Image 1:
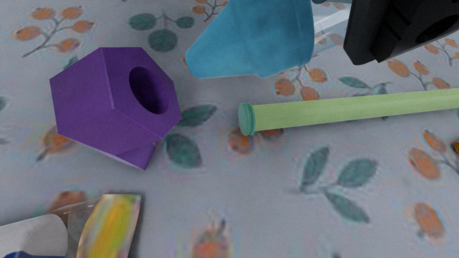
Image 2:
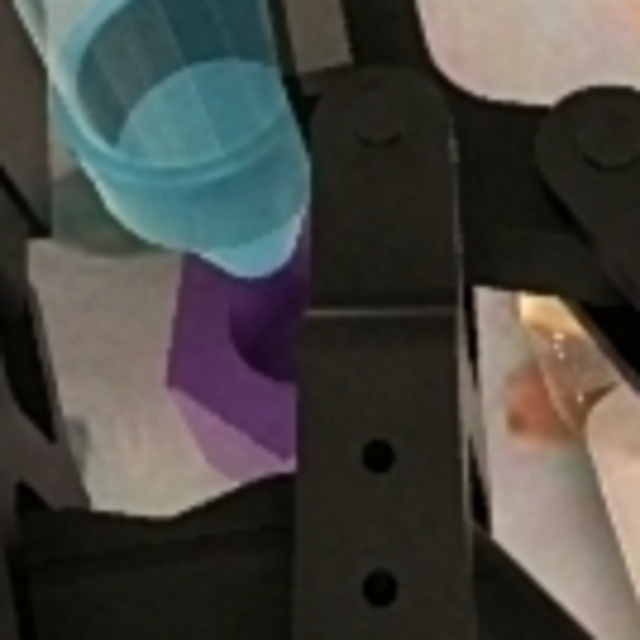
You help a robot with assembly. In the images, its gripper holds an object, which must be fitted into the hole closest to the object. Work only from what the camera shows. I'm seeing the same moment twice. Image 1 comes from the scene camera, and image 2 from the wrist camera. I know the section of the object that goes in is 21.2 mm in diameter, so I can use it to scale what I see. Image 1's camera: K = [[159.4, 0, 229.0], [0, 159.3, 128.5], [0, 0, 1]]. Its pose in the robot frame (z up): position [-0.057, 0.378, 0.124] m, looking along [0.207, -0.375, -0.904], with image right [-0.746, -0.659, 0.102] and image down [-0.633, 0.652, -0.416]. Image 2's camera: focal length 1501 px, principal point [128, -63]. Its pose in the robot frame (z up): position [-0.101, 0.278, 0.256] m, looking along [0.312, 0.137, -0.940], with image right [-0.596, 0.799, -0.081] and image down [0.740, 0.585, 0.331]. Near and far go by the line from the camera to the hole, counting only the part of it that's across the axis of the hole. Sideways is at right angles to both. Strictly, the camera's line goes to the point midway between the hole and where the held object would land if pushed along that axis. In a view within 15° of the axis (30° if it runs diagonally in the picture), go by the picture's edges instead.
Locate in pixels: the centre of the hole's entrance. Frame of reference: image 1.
[151, 91]
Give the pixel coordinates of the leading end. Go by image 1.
[192, 66]
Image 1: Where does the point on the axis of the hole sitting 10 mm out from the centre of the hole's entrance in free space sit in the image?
[169, 83]
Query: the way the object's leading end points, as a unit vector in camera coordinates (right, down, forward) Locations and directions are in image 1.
[-0.91, 0.30, 0.29]
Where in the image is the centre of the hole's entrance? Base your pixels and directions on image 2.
[300, 314]
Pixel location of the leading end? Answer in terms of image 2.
[256, 243]
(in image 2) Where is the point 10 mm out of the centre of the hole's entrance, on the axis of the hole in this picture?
[289, 280]
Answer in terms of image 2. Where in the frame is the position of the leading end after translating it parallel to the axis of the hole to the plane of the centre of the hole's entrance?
[284, 320]
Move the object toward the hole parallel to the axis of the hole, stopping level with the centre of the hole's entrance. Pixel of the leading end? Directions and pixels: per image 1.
[150, 85]
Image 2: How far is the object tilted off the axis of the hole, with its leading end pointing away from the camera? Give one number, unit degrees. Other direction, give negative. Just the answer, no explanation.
0
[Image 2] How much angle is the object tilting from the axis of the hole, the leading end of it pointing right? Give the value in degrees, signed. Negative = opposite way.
1
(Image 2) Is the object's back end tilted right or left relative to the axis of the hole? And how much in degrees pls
1° left
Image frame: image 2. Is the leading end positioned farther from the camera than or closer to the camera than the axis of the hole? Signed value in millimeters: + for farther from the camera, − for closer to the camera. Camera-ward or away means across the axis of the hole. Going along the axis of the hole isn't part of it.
-0.1
